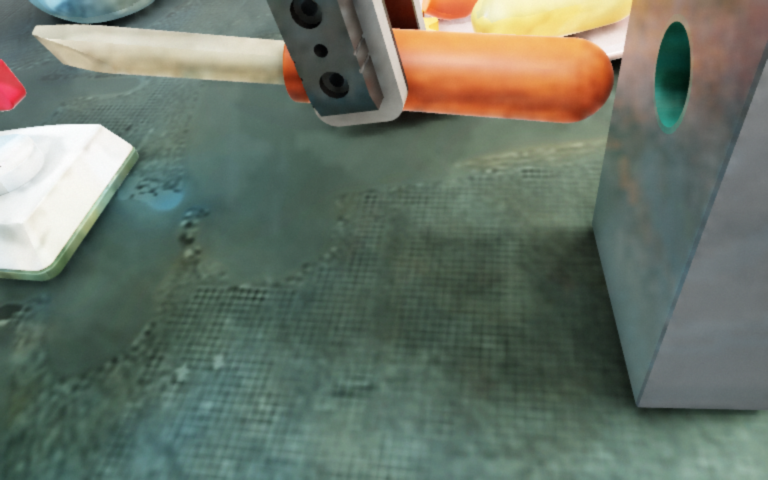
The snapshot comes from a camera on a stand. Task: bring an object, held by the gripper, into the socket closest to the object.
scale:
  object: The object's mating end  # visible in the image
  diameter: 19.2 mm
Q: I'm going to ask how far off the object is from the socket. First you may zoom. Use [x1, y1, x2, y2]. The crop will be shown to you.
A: [300, 0, 720, 420]
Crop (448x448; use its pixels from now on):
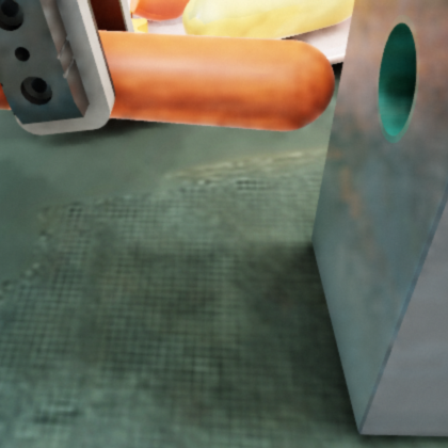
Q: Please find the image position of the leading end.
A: (334, 89)
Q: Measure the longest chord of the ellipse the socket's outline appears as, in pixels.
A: 113 px
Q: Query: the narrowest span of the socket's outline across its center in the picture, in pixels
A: 37 px
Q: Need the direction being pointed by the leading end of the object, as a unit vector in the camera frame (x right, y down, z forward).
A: [0.97, 0.13, -0.20]
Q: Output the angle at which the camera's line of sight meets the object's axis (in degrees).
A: 82 degrees
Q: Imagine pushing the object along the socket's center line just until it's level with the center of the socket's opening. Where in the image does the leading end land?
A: (393, 86)
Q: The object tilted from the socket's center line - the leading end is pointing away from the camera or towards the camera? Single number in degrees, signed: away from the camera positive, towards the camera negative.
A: -5
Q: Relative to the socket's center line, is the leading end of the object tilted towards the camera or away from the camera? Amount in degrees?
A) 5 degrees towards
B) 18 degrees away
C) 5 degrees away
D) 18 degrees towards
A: A
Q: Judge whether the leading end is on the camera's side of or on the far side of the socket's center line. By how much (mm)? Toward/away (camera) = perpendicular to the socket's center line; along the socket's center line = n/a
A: Far side, 1.2 mm
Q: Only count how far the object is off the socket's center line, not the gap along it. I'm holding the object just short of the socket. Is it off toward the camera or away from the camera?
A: It's off away from the camera.
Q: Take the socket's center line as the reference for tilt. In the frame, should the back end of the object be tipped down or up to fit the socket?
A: down
